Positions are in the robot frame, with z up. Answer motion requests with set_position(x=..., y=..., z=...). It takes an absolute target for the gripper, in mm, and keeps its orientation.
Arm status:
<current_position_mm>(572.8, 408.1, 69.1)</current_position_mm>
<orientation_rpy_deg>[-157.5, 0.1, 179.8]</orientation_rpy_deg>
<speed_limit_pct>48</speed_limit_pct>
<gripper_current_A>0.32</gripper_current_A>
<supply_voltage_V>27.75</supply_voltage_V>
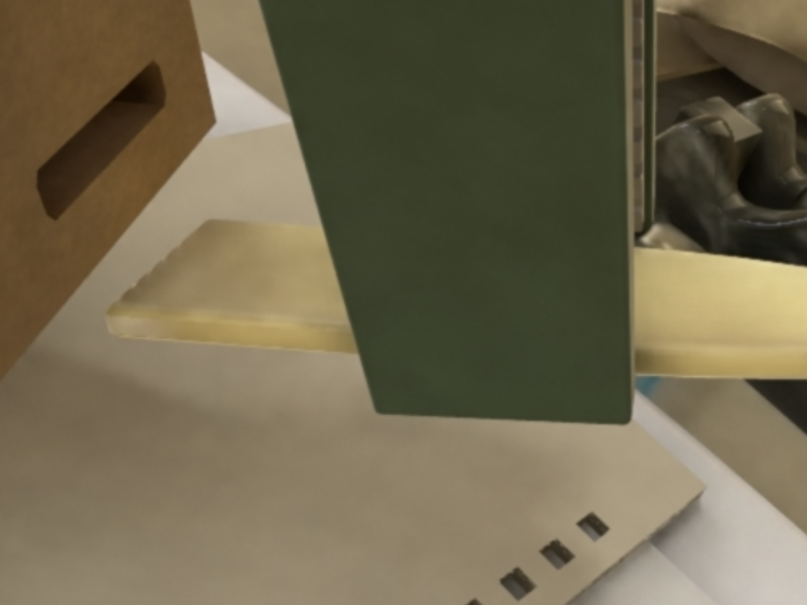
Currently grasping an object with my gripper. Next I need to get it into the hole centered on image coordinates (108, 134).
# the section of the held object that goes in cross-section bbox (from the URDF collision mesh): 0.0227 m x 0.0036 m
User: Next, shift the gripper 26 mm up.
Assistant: set_position(x=572.8, y=408.1, z=95.1)
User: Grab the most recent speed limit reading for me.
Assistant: 48%
